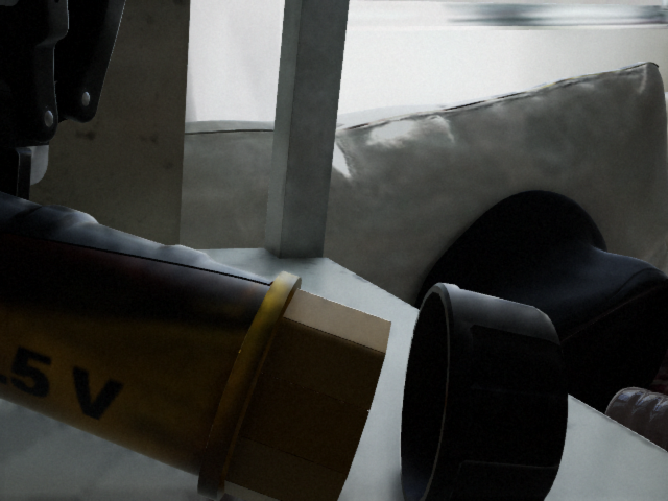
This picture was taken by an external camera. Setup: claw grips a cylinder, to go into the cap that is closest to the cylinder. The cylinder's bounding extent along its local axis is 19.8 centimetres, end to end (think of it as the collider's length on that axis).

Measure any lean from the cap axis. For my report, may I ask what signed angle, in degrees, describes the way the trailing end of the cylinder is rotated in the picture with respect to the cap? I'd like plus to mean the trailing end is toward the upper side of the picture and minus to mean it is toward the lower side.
+11°
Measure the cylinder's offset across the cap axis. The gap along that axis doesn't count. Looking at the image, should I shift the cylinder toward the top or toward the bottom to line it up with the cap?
Shift it toward the top of the image.
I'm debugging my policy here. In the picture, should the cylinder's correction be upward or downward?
Upward
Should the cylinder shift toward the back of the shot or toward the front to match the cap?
Toward the back
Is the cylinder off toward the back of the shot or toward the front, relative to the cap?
Toward the front
